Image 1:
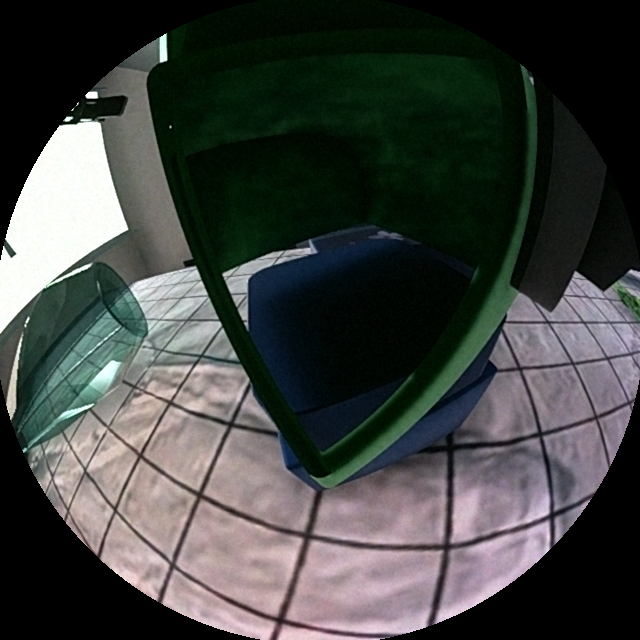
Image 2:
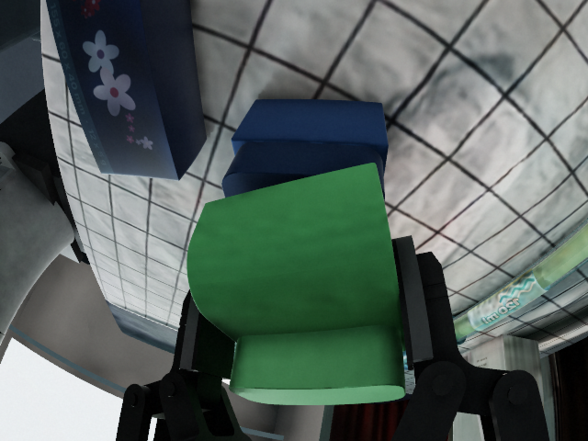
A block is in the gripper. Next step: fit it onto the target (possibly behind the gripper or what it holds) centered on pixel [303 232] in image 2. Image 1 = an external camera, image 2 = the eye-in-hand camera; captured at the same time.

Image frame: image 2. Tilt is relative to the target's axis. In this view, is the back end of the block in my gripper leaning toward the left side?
No

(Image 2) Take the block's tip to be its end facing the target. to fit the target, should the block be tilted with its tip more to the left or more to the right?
right

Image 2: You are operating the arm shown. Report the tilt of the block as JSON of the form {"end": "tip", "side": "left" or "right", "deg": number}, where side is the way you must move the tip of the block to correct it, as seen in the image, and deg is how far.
{"end": "tip", "side": "right", "deg": 5}

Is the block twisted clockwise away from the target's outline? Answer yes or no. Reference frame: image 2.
No

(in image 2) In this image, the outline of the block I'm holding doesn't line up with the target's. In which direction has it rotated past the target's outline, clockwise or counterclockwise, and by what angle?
Counterclockwise, 17°.

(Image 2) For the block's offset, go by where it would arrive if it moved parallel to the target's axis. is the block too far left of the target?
no

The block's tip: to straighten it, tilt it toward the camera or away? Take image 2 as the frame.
Toward, by 3°.

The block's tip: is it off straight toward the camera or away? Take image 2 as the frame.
Away, by 3°.

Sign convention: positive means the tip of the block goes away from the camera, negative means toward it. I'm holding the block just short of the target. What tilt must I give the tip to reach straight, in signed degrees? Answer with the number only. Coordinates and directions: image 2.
-3
